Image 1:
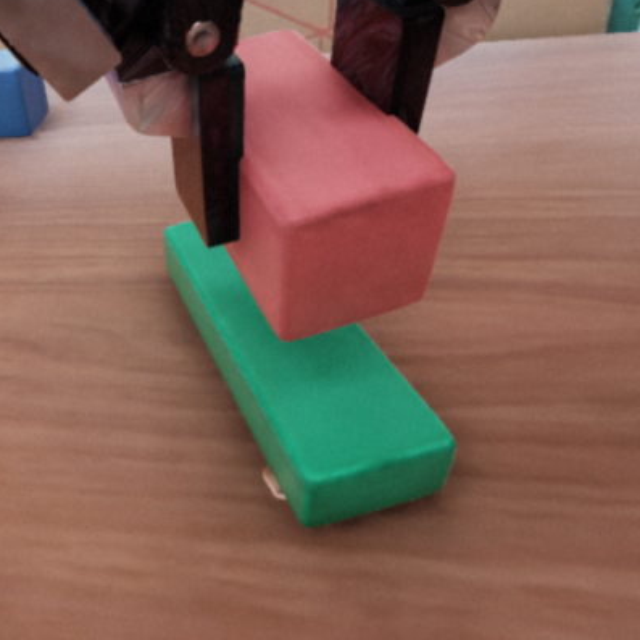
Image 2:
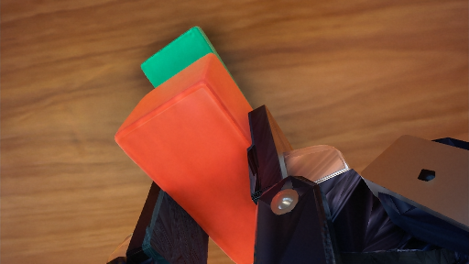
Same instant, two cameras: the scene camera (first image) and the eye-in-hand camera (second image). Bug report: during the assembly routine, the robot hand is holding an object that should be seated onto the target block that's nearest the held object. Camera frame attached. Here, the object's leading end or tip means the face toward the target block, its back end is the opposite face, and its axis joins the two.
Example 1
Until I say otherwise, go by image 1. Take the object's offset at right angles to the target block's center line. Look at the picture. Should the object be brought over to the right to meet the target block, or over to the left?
left

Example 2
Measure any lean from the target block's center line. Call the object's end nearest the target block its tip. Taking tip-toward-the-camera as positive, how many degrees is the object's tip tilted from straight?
-9 degrees

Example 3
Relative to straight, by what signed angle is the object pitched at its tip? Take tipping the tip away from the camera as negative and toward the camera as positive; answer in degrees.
-9°

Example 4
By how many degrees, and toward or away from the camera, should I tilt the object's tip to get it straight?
9 degrees, toward the camera.

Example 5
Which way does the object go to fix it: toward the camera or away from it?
Toward the camera, 5.5 mm.

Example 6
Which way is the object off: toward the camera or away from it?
Away from the camera, 5.5 mm.
